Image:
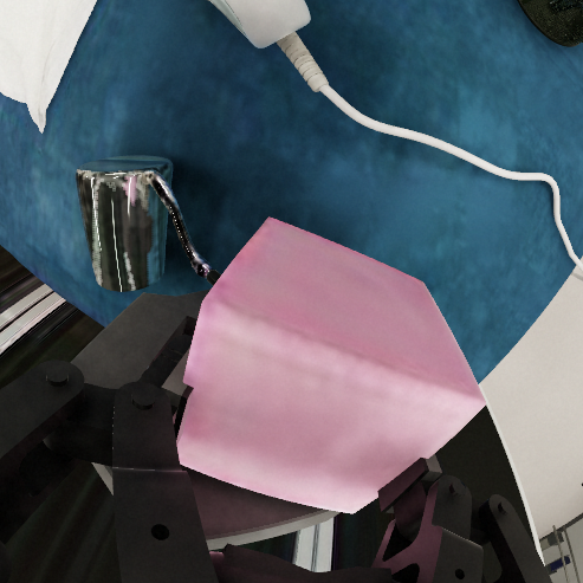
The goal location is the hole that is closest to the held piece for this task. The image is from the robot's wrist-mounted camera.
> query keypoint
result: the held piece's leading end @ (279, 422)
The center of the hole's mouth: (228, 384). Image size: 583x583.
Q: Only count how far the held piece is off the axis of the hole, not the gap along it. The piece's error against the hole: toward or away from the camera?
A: Toward
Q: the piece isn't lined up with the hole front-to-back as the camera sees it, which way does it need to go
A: back, away from the camera
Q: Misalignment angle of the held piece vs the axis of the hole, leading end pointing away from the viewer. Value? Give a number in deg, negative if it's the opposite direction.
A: 0
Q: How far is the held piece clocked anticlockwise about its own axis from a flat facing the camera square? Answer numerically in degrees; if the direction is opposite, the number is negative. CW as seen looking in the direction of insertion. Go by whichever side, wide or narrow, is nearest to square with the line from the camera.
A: 17
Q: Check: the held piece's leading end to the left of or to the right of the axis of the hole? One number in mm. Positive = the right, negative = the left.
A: 26.8
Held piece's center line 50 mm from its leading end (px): (332, 335)
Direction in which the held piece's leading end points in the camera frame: [-0.34, 0.81, 0.47]
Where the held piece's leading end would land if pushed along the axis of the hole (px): (276, 426)
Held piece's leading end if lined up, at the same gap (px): (230, 381)
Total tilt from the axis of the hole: 0°
